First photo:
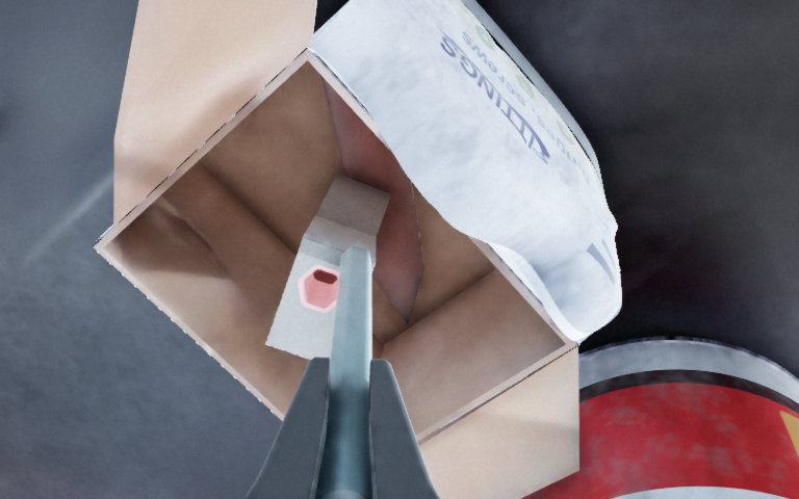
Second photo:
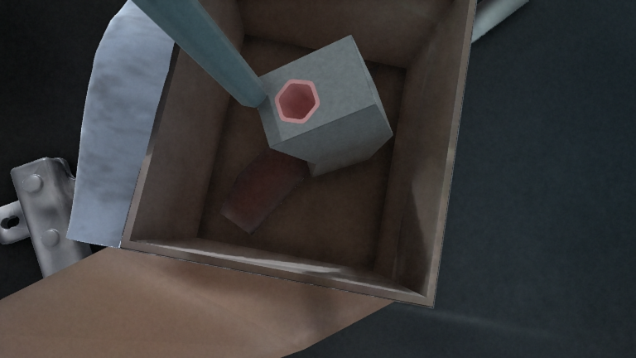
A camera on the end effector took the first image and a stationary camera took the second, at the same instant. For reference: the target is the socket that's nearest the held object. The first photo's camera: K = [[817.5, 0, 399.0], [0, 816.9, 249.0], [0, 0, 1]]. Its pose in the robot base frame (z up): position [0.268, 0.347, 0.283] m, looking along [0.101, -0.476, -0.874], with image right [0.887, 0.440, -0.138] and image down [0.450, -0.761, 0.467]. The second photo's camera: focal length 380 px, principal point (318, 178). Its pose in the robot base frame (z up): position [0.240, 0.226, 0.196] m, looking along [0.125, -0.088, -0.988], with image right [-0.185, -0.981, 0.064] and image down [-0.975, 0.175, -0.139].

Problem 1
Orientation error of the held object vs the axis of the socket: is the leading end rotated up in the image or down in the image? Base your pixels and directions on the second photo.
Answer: down

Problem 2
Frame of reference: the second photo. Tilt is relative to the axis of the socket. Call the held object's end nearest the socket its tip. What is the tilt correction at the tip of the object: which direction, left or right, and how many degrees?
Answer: Right, 6°

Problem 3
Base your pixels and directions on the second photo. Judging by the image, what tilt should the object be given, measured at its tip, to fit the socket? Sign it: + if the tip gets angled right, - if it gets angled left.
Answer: 6°

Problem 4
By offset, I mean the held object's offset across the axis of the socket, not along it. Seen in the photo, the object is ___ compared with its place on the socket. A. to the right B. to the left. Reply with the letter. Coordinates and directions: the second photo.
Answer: B

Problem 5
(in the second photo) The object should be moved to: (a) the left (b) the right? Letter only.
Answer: b

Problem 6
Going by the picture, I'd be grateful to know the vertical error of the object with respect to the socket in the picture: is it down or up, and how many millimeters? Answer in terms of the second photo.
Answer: Up, 2.5 mm

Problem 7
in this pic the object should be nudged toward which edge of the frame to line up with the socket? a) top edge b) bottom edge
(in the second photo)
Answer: b

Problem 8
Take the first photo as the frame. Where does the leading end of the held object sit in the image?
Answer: (356, 260)

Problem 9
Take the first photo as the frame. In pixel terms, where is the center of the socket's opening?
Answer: (321, 288)

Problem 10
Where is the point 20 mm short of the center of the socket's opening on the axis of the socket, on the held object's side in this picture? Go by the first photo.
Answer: (315, 305)

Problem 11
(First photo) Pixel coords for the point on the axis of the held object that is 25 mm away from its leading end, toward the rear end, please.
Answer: (354, 292)

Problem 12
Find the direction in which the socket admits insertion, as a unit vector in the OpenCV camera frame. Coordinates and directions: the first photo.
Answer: [-0.03, -0.17, 0.99]

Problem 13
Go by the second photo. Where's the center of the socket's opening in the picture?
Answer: (296, 101)

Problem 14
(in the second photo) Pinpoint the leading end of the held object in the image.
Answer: (252, 94)

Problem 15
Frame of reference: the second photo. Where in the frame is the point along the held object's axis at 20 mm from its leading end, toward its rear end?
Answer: (224, 63)

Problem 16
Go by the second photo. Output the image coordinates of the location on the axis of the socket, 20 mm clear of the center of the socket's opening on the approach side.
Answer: (268, 78)

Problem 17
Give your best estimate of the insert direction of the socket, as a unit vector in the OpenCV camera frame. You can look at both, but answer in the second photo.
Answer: [0.29, 0.07, 0.96]

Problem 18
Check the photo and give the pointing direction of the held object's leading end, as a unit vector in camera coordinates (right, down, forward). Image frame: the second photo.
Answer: [0.18, 0.16, 0.97]

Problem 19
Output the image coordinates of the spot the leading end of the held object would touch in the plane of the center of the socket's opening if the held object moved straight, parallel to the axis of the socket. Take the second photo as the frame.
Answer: (255, 96)

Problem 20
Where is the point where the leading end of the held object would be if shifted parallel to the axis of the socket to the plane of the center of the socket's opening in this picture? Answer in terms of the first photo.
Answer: (356, 258)

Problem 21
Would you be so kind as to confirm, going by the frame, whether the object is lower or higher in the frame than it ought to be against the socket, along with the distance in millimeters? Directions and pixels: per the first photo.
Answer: Higher, 8.6 mm

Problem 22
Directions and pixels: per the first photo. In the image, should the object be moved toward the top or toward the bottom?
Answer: Bottom
